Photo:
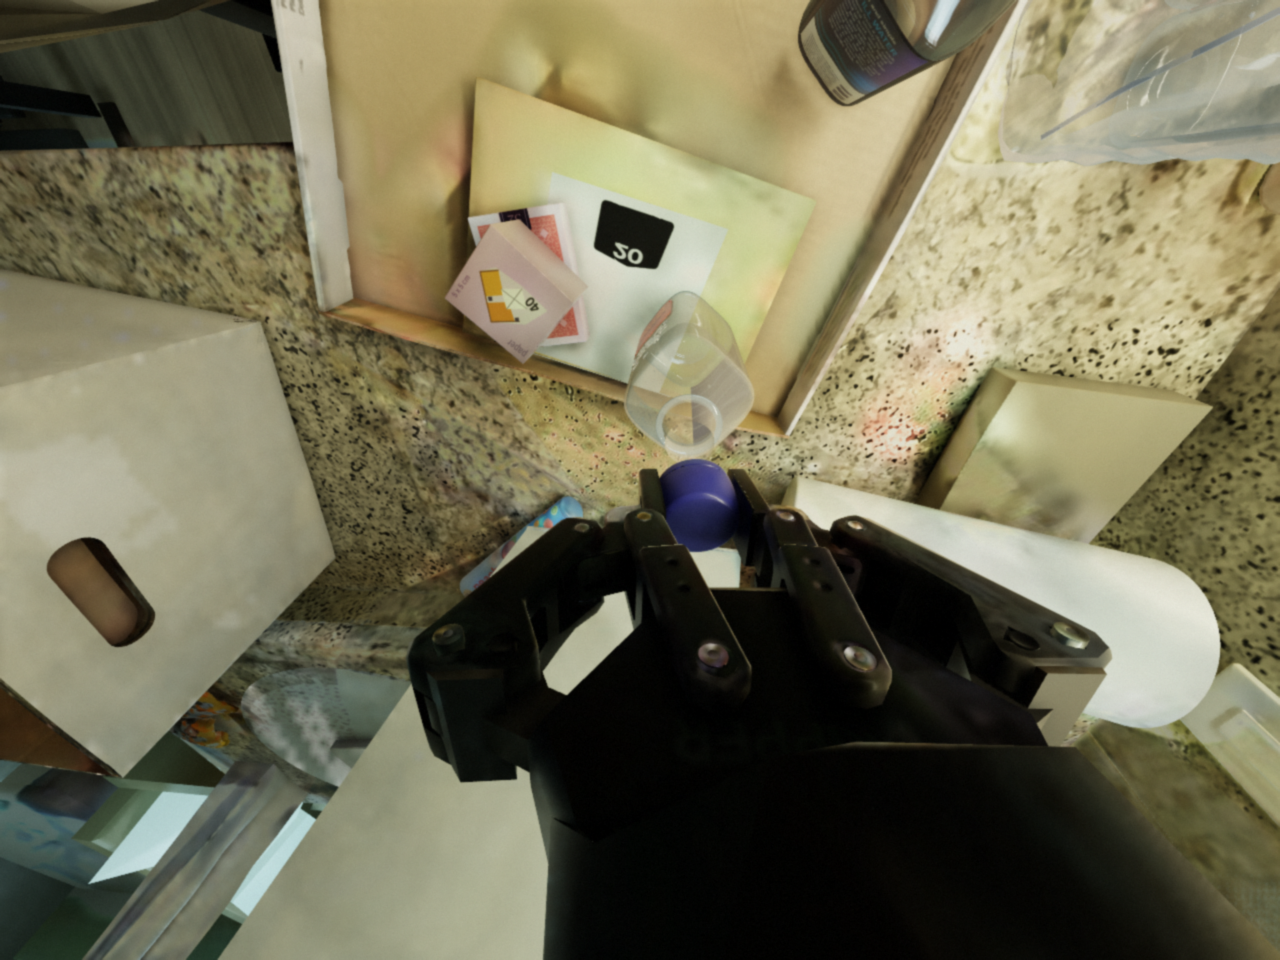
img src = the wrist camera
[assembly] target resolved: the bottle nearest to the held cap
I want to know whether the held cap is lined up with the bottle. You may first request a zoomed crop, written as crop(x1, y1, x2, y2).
crop(620, 390, 780, 550)
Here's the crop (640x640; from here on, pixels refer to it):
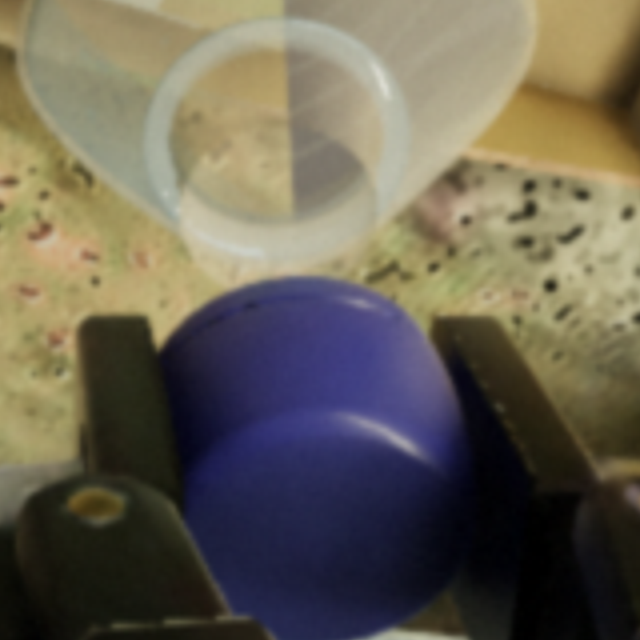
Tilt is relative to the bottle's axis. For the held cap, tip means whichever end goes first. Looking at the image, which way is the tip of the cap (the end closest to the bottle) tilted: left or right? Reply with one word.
left
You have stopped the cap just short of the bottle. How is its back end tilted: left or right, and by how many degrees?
Right, 6°
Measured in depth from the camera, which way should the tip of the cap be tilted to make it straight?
Away from the camera
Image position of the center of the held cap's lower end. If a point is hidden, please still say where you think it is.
[289, 393]
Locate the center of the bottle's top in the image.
[278, 216]
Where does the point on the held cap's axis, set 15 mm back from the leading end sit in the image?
[309, 494]
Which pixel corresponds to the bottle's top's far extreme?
[281, 301]
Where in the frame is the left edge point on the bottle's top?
[178, 221]
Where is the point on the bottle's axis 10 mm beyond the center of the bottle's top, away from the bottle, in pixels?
[280, 260]
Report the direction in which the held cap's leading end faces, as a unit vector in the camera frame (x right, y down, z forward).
[-0.02, -0.60, 0.80]
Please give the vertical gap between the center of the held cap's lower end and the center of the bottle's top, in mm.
36.3
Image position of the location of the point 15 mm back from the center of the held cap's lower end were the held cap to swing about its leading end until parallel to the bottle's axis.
[293, 487]
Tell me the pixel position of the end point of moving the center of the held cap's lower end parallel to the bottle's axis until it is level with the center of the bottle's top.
[281, 213]
